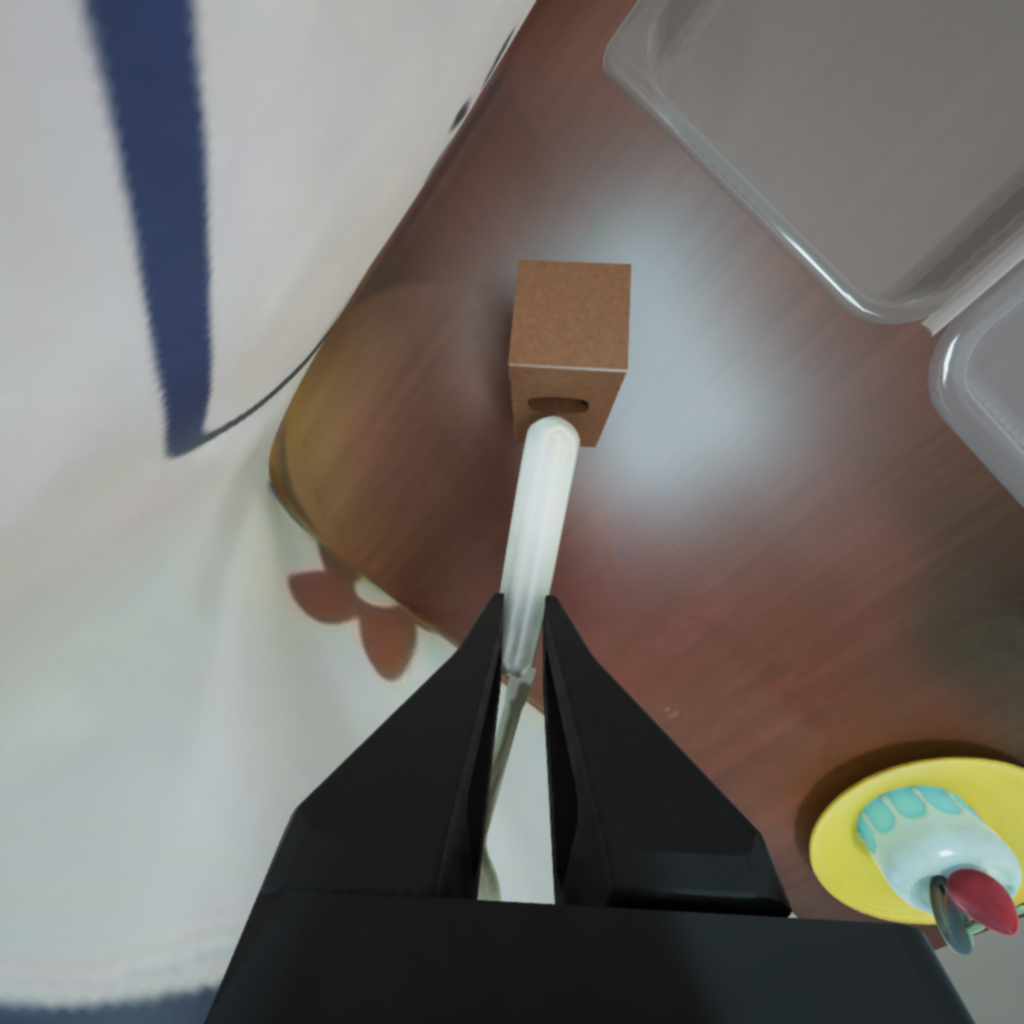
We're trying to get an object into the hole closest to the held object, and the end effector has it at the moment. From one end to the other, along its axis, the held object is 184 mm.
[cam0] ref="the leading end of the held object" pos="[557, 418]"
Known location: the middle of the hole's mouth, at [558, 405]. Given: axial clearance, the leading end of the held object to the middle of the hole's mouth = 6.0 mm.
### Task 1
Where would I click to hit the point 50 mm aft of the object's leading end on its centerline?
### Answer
[527, 569]
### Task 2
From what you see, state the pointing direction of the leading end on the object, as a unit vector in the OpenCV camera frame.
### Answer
[0.20, -0.96, 0.21]
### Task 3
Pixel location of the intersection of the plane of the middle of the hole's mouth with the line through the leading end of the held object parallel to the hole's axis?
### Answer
[558, 401]
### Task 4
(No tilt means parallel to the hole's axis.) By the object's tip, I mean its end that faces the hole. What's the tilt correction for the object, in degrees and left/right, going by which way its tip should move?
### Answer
6° left
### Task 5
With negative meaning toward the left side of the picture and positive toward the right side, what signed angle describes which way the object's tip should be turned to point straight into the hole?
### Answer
-6°
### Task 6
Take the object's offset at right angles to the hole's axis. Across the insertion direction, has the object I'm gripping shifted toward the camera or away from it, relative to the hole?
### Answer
It has shifted toward the camera.
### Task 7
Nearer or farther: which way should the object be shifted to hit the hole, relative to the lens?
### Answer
Farther
